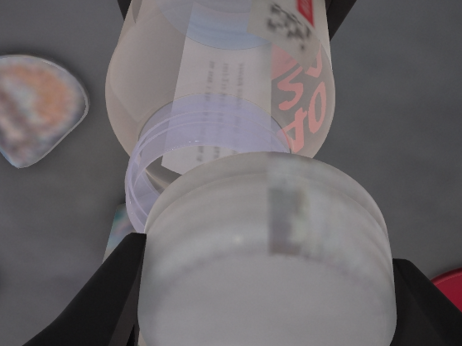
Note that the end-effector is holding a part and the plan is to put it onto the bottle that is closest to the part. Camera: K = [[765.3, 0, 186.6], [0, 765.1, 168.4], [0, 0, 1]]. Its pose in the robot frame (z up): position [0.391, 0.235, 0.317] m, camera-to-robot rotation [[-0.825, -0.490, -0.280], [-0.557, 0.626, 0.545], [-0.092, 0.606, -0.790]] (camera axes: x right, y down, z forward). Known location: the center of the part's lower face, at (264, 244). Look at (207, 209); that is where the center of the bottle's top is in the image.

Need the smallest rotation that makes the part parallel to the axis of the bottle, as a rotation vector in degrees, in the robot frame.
[-1, 1, 0]

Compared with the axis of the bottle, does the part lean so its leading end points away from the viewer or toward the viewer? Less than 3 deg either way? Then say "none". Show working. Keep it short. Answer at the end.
If it were straight, the part would be seen about 43° from end-on
It's seen about 43° from end-on
Its tail end leans 43 - 43 = 0°
Answer: none

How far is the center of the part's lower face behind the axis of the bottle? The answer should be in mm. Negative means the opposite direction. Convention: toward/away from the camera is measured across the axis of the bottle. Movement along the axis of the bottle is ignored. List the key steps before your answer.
Leading end at (264, 244), bottle at (207, 209)
Gap along the axis ≈ 23.3 mm
Pushed straight on, it lands at (265, 164)
Its miss has a component of 48.9 px toward the viewer
Scale that way ≈ 3.83 px/mm
Offset = 48.9 / 3.83 = 12.8 mm
Answer: -12.8

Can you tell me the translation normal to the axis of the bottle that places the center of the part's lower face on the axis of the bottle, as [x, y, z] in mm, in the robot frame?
[2.3, 16.8, 0.0]

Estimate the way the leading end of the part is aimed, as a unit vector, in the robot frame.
[0.02, 0.02, -1.00]

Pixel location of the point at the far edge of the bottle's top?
(205, 268)

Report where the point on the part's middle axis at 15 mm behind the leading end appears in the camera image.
(264, 309)

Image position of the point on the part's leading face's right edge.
(385, 251)

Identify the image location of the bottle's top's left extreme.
(124, 203)

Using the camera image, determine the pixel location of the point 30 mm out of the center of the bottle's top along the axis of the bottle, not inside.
(195, 318)

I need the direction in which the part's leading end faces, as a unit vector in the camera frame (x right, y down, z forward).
[0.07, -0.60, 0.79]

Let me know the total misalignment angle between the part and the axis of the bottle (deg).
1 deg
